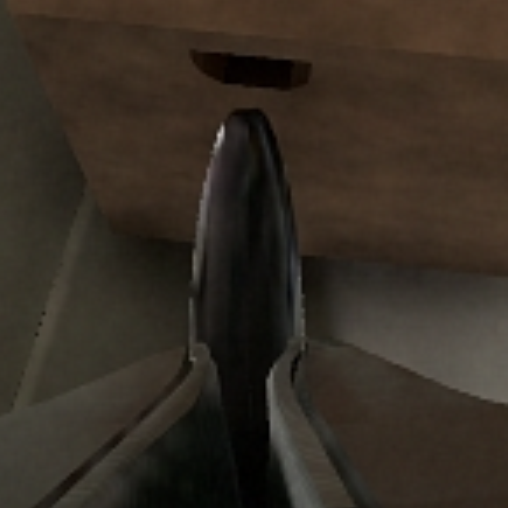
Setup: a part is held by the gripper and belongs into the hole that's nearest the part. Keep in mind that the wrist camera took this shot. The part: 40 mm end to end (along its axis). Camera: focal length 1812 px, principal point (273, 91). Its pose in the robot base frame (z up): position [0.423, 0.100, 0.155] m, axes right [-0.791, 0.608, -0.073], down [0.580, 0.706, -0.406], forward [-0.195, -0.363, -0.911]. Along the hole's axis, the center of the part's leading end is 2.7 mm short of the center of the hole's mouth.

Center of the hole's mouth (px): (253, 71)
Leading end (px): (248, 124)
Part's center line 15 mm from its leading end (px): (248, 306)
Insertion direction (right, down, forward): [0.14, -0.91, 0.39]
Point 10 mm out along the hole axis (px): (231, 204)
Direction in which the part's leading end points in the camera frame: [-0.01, -0.79, 0.61]
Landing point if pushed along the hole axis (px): (253, 90)

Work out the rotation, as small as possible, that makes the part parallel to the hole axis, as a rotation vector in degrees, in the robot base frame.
[-9, 10, -9]

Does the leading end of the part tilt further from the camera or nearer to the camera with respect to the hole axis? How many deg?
Further, 15 degrees

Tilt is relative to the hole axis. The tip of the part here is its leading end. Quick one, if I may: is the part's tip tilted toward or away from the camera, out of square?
Away

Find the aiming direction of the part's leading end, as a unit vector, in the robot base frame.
[-0.57, -0.79, -0.23]

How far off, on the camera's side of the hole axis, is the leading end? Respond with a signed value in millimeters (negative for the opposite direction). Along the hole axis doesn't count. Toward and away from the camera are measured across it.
-3.2

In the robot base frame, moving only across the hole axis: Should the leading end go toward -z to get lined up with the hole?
No

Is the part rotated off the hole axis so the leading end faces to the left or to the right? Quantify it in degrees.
Left, 7 degrees

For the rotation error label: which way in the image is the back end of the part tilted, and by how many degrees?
Right, 7°
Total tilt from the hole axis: 16 degrees
